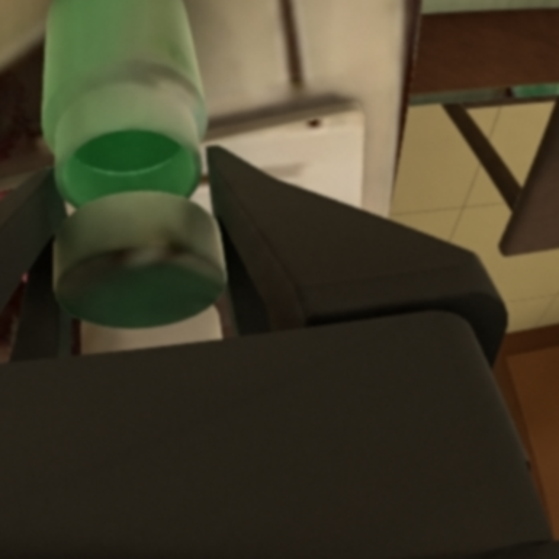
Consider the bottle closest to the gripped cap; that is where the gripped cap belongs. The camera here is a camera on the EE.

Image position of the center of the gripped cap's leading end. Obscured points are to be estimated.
(137, 239)
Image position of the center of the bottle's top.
(129, 178)
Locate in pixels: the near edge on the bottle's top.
(124, 124)
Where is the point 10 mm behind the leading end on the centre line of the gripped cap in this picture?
(140, 288)
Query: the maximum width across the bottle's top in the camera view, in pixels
149
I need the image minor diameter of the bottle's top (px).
100
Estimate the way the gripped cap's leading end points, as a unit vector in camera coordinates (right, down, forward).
[-0.04, -0.87, 0.50]
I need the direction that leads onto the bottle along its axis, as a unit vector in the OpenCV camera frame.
[-0.04, -0.83, 0.56]
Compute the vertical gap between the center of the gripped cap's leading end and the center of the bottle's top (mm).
3.4
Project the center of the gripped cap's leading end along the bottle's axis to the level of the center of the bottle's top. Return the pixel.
(135, 224)
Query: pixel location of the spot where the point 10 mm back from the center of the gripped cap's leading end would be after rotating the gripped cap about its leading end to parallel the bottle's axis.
(140, 286)
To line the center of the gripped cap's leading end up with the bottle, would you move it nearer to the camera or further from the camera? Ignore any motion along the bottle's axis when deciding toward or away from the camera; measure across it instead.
Nearer
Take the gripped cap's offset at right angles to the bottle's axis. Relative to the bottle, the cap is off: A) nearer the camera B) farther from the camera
B
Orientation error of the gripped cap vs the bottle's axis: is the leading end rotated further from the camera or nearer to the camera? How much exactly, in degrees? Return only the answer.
4° nearer
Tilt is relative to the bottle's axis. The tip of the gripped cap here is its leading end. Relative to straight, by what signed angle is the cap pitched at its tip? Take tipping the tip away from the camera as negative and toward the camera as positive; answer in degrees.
+4°
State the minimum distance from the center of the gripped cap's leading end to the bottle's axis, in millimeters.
12.5
